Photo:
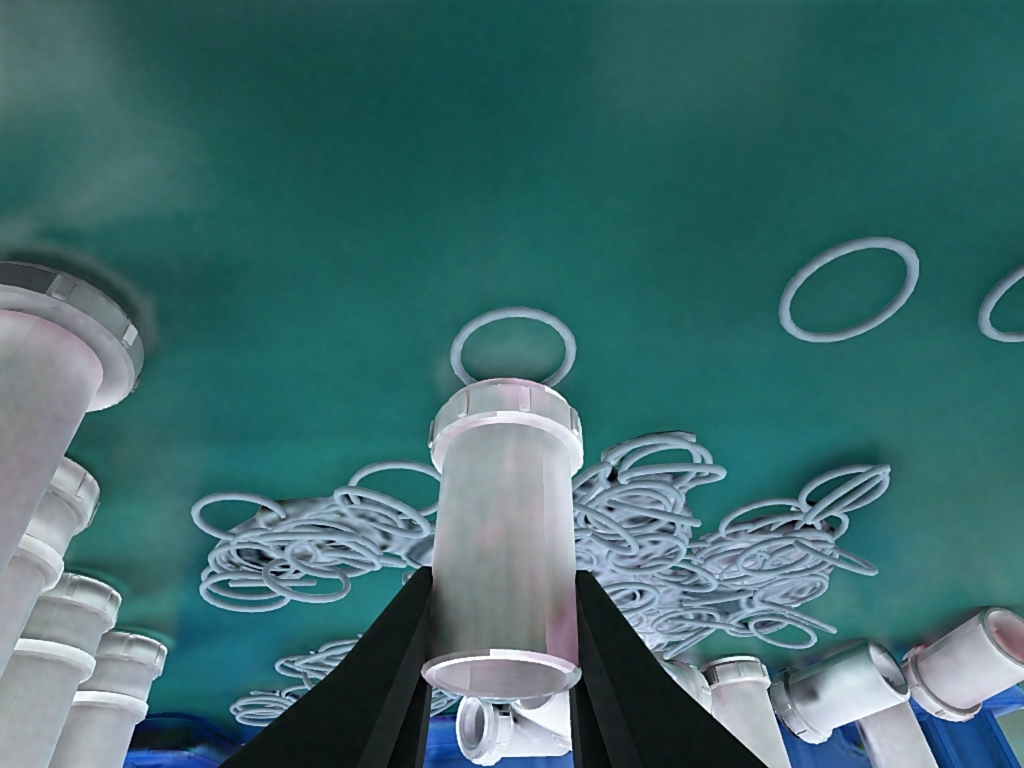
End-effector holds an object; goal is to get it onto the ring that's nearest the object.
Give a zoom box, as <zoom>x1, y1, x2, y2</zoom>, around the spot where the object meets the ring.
<zoom>140, 138, 770, 768</zoom>
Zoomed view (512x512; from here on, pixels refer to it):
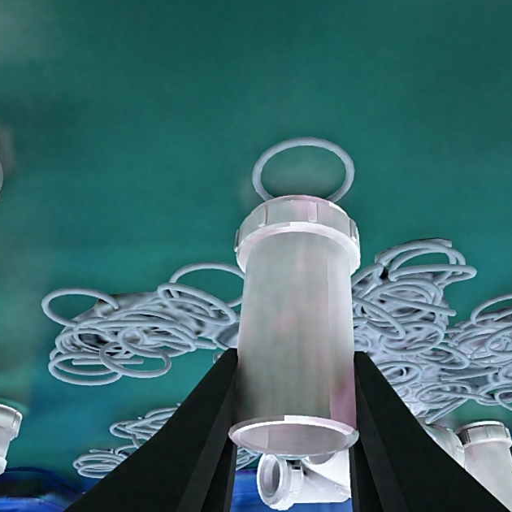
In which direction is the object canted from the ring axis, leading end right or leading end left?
Right
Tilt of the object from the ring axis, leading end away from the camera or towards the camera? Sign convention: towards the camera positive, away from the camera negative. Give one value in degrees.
+1
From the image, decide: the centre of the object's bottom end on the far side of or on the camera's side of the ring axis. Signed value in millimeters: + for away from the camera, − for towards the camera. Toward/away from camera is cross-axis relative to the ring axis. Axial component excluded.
+14
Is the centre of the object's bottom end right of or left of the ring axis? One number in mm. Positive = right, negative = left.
-2
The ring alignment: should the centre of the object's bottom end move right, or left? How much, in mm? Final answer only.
Right, 2 mm
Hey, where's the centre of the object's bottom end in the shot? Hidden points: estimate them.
(299, 227)
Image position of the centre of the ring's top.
(303, 179)
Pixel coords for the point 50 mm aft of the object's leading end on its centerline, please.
(293, 438)
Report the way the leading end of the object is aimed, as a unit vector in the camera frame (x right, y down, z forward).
[0.02, -0.76, 0.65]
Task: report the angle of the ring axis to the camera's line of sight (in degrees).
46 degrees
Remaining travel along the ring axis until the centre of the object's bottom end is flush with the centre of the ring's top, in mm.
3 mm
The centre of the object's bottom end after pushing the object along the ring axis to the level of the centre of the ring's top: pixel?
(298, 218)
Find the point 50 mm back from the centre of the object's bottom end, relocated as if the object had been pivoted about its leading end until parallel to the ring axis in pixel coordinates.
(315, 435)
